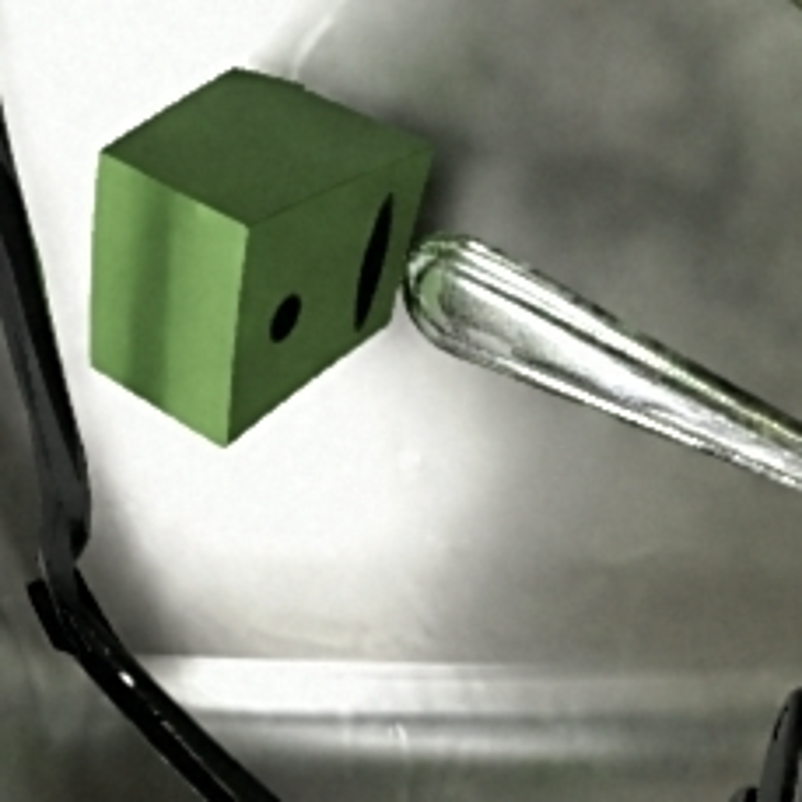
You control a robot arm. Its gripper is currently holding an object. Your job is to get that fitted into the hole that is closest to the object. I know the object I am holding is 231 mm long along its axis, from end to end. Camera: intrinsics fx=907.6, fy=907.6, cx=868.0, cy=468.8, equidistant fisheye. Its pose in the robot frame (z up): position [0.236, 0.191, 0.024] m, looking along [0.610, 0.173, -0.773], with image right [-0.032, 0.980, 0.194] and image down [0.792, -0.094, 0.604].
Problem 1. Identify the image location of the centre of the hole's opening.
(372, 264)

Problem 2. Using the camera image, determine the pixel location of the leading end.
(404, 267)

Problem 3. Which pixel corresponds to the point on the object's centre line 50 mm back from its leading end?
(656, 391)

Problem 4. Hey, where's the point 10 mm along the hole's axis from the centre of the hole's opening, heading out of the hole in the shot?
(418, 287)

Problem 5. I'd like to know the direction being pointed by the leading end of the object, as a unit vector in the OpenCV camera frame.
[-0.89, -0.43, -0.15]

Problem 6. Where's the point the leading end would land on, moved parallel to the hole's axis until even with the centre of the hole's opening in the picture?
(377, 254)

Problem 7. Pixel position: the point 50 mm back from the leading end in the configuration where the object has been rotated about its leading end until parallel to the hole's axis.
(657, 389)

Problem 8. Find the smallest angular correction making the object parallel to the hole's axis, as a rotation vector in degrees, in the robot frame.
[0, 0, 0]

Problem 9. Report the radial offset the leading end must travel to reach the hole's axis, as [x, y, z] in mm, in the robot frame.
[1.5, -1.0, 0.8]

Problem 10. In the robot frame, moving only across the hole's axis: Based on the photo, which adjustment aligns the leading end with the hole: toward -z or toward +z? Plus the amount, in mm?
+z, 0.8 mm

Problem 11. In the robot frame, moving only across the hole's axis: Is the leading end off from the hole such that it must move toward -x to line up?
no

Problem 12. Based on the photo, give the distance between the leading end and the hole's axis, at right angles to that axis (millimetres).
2.0 mm
